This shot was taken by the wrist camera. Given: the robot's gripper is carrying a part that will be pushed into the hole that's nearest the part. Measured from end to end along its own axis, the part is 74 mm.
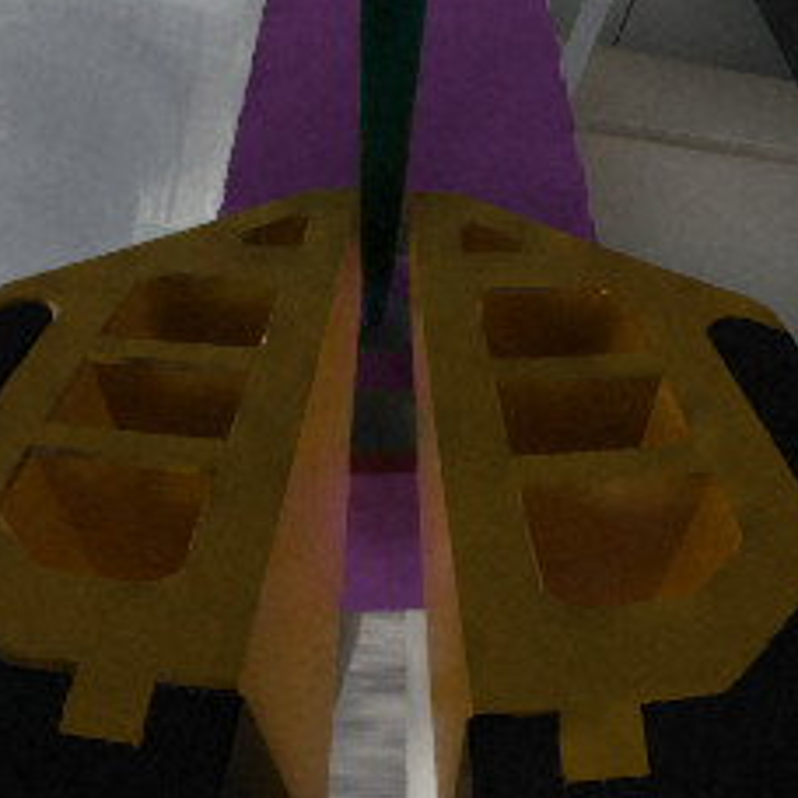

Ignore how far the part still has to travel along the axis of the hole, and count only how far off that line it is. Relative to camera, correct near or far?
Far
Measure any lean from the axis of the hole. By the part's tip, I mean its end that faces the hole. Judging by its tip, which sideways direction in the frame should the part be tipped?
Right
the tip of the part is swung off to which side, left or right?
left
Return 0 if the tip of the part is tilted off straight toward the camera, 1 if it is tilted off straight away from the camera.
1
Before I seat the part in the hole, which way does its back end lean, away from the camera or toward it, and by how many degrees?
Toward the camera, by 14.3 degrees.
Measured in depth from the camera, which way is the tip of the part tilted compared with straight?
Away from the camera
